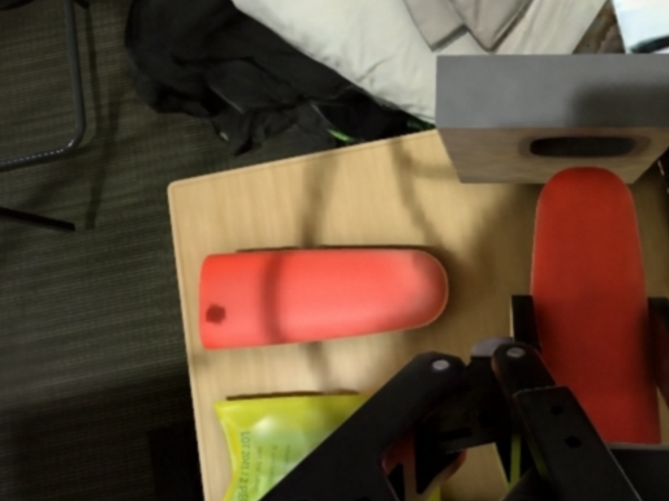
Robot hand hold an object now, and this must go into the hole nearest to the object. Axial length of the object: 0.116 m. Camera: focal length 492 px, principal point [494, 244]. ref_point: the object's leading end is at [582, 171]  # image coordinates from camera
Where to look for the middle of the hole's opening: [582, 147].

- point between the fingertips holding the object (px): [586, 320]
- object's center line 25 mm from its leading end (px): [585, 237]
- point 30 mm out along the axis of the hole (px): [583, 228]
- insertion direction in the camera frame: [0.01, -0.99, 0.12]
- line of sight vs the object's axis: 67.5°
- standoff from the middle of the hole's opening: 9 mm
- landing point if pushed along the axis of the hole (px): [582, 148]
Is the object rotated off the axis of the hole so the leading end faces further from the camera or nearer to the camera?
further
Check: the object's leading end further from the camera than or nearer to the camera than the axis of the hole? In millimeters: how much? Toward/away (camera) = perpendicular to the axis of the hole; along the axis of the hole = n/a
2 mm further
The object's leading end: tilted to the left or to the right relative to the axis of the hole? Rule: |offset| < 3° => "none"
none
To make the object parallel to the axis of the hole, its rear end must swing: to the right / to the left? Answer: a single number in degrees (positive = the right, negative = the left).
-1.1
